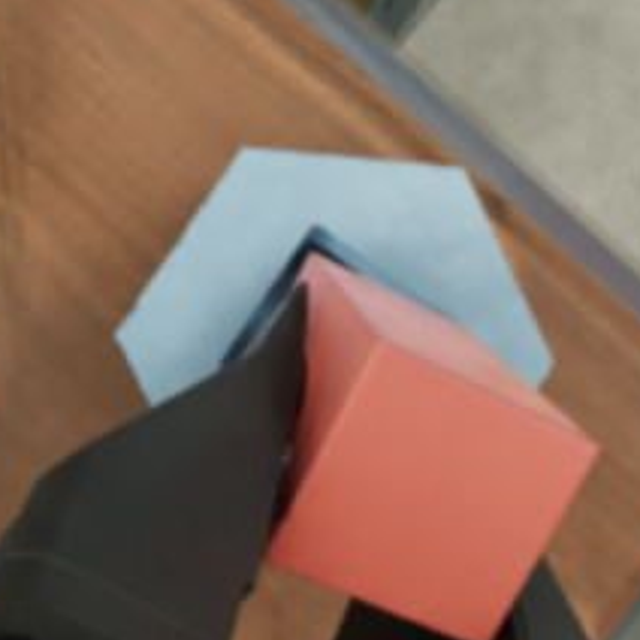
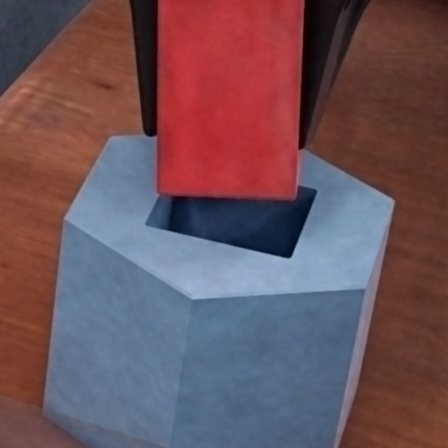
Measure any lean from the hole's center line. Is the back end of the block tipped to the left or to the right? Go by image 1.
right
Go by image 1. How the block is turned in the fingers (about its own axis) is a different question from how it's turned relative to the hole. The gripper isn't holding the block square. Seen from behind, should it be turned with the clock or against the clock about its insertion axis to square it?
It should be turned with the clock.
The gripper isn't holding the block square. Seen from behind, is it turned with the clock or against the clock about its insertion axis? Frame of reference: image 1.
It's turned against the clock.
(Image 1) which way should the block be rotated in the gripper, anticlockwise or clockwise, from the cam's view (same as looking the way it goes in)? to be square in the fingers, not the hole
clockwise
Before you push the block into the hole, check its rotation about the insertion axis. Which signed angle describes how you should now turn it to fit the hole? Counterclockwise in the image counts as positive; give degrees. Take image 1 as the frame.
-8°
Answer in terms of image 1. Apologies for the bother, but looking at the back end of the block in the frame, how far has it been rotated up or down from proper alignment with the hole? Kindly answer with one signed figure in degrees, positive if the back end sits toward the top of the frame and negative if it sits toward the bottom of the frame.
-11°
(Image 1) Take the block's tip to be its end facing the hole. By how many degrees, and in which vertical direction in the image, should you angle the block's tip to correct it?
11° down
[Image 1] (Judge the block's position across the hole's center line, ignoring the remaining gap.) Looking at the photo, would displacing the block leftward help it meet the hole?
Yes
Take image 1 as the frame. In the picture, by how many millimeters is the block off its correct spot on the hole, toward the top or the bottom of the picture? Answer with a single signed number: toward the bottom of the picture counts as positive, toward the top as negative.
+2 mm
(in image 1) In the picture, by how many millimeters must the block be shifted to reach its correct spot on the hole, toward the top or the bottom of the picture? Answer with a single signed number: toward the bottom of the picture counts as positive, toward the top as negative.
-2 mm
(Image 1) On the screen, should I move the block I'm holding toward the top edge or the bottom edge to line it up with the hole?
top
